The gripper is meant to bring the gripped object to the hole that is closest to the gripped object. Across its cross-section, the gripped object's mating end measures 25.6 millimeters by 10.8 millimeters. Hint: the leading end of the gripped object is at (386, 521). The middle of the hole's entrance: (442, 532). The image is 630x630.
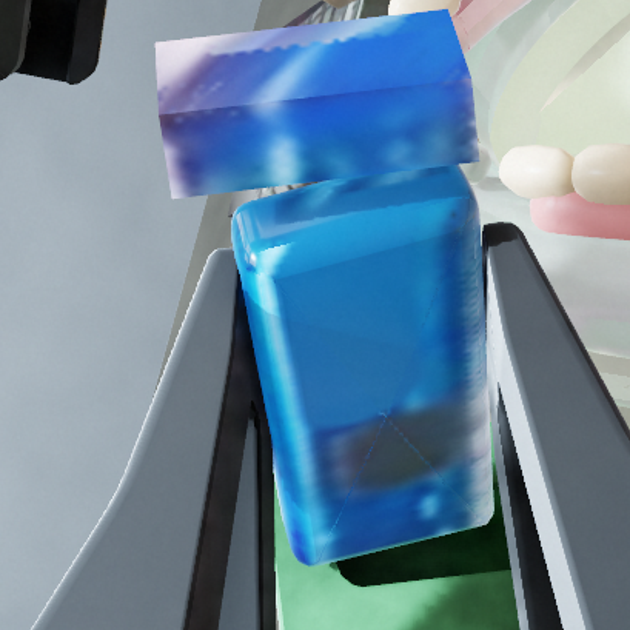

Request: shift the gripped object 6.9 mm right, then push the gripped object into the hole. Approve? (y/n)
No. Twist the gripped object 7° clockwise, as seen from its tail end. Then make that move, and push it straight in.
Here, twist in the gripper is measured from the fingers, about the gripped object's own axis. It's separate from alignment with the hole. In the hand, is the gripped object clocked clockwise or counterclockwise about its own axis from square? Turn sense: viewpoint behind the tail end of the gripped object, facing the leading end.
Counterclockwise
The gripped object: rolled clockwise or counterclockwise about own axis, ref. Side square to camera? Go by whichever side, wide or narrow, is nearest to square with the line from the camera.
Counterclockwise
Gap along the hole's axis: 2.0 mm
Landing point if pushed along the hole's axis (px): (386, 529)
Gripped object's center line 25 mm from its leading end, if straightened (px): (391, 394)
